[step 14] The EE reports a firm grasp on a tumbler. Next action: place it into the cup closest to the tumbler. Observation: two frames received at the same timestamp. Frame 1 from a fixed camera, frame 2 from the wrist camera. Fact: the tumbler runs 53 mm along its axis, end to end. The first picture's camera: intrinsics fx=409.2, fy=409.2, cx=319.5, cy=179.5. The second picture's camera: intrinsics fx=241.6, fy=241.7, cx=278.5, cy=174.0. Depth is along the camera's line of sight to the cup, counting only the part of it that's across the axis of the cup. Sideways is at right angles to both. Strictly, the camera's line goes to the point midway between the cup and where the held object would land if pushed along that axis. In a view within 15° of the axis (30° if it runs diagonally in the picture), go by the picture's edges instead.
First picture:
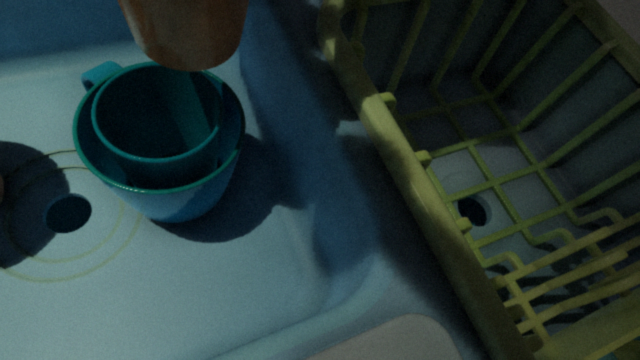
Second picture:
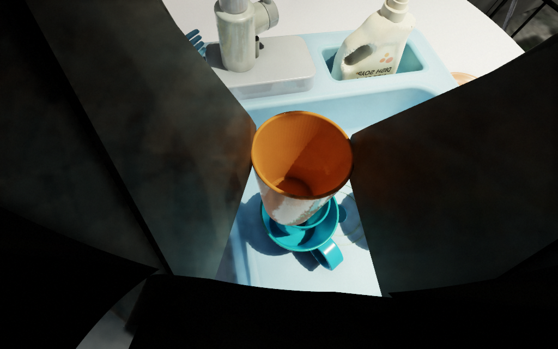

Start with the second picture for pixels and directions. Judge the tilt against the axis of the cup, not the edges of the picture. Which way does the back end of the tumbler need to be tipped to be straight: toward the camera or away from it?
The back end needs to be tipped toward the camera.
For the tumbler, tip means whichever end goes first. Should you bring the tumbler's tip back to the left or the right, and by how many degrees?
The left, 2.6°
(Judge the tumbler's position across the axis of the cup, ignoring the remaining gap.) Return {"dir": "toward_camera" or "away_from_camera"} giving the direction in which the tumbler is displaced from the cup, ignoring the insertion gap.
{"dir": "toward_camera"}
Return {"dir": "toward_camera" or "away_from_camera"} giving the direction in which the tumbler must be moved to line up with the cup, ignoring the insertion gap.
{"dir": "away_from_camera"}
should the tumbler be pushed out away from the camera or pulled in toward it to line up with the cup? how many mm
pushed out away from the camera, 13.4 mm
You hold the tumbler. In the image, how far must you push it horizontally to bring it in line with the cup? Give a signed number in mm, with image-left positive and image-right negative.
-6.3 mm
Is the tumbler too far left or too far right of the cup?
left
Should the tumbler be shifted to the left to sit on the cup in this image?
No
